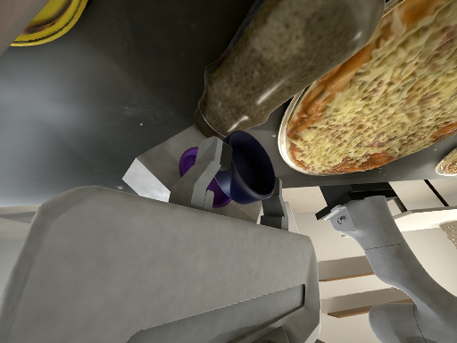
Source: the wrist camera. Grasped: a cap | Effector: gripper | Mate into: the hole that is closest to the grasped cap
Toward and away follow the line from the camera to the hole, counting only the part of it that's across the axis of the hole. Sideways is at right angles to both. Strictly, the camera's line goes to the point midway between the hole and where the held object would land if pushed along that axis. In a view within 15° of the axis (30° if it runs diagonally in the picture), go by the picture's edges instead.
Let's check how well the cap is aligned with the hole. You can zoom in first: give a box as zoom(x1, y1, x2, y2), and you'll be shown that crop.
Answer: zoom(100, 110, 270, 280)
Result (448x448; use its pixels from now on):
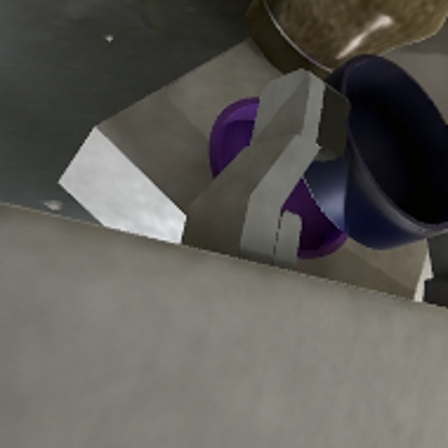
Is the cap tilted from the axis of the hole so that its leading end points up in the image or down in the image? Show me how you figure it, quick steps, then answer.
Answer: Leading end at (360, 164)
20 mm back along its center line: (409, 138)
If it were straight, that would be at (406, 132)
The difference has a component of 5.9 px down in the image
At about 3.44 px/mm, that's 5.9 / 3.44 = 1.7 mm
Its tail end leans asin(1.7 / 20) = 5° that way, so its leading end points up in the image
=> Up
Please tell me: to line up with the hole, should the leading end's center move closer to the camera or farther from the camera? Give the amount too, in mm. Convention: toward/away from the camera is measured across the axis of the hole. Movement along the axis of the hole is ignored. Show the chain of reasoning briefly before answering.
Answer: Leading end at (360, 164), hole at (290, 172)
Gap along the axis ≈ 32.8 mm
Pushed straight in, it lands at (298, 206)
Its miss has a component of 13.8 px closer to the camera
Scale that way ≈ 1.88 px/mm
Offset = 13.8 / 1.88 = 7.3 mm
=> Farther, 7.3 mm
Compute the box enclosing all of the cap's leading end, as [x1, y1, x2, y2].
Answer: [291, 87, 415, 250]
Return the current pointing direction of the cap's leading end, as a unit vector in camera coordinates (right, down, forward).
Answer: [-0.69, 0.38, 0.61]
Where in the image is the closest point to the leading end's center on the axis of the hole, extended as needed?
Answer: (349, 128)
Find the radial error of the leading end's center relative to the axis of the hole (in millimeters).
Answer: 13.7 mm
